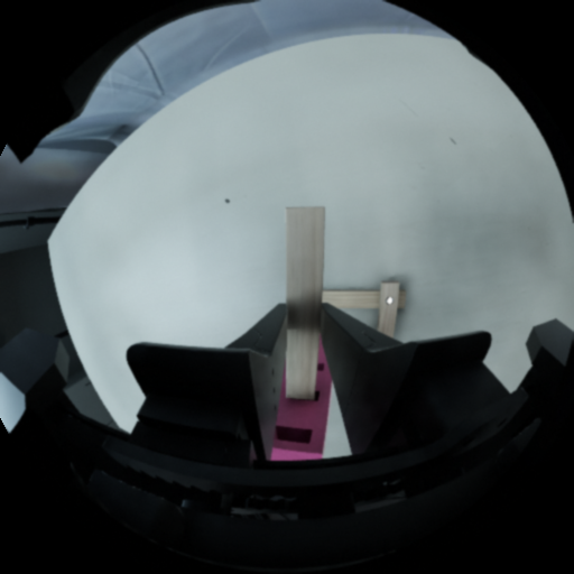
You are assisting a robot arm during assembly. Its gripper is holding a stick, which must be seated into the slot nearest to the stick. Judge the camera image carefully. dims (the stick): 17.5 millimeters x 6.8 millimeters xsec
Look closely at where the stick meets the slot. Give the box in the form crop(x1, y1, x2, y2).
crop(250, 300, 380, 430)
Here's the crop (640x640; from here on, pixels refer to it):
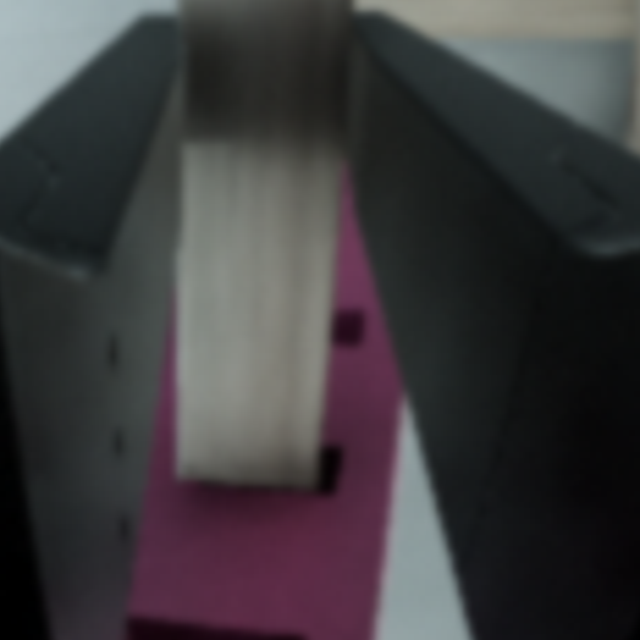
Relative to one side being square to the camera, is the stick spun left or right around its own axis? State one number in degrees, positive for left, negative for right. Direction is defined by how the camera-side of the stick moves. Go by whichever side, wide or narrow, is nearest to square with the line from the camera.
1
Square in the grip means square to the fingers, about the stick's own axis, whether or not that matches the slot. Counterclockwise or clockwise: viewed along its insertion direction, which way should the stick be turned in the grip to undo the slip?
It should be turned counterclockwise in the grip.
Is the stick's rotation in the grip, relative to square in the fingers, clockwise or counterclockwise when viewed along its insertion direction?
Clockwise
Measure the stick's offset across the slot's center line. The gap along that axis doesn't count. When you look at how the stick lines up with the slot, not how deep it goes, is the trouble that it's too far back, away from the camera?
No
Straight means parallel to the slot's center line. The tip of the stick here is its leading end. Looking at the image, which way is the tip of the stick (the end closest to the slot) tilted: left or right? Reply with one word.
left
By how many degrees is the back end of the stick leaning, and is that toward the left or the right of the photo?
4°, toward the right.
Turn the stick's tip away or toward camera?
toward
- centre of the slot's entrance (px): (261, 464)
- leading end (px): (249, 469)
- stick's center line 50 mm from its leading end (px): (262, 136)
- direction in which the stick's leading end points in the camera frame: [0.00, 0.96, 0.29]
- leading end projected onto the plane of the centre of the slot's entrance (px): (249, 475)
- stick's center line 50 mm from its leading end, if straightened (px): (229, 123)
